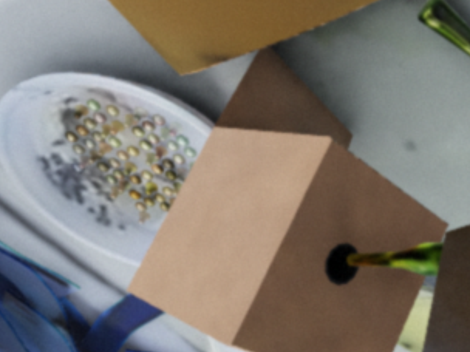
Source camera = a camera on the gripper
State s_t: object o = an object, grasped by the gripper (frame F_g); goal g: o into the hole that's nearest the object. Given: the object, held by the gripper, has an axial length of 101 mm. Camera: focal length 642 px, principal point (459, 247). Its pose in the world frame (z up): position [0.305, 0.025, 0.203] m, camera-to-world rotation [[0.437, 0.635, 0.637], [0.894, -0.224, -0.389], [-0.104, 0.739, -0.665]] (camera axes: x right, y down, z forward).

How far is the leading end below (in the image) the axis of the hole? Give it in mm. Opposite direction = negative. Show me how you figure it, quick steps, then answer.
Leading end at (351, 259), hole at (342, 264)
Gap along the axis ≈ 2.7 mm
Pushed straight in, it lands at (344, 258)
Its miss has a component of 6.4 px up in the image
Scale that way ≈ 3.83 px/mm
Offset = 6.4 / 3.83 = 1.7 mm
Answer: -1.7

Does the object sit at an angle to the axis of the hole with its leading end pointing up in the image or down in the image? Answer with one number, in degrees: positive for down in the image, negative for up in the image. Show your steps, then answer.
Leading end at (351, 259)
20 mm back along its center line: (410, 259)
If it were straight, that would be at (403, 274)
The difference has a component of 17.1 px up in the image
At about 4.18 px/mm, that's 17.1 / 4.18 = 4.1 mm
Its rear end leans asin(4.1 / 20) = 12° that way, so its leading end points down in the image
Answer: 12

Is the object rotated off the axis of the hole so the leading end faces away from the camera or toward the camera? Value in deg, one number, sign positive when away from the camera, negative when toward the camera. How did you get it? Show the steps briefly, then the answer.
Leading end at (351, 259)
20 mm back along its center line: (410, 259)
If it were straight, that would be at (403, 274)
The difference has a component of 4.2 px away from the camera
At about 3.0 px/mm, that's 4.2 / 3.0 = 1.4 mm
Its rear end leans asin(1.4 / 20) = 4° that way, so its leading end points toward the camera
Answer: -4

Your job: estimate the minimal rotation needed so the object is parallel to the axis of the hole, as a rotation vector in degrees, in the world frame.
[12, 1, -1]

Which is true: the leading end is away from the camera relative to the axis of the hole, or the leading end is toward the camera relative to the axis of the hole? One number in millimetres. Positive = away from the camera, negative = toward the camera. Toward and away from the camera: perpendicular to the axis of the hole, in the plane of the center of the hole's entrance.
0.1

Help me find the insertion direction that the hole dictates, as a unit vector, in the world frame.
[0.00, -0.87, -0.49]
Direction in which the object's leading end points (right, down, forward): [-0.81, 0.02, 0.58]
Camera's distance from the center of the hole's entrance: 17.0 cm
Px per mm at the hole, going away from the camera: 3.0
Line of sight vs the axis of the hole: 39°
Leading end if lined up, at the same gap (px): (349, 266)
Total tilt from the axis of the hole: 13°
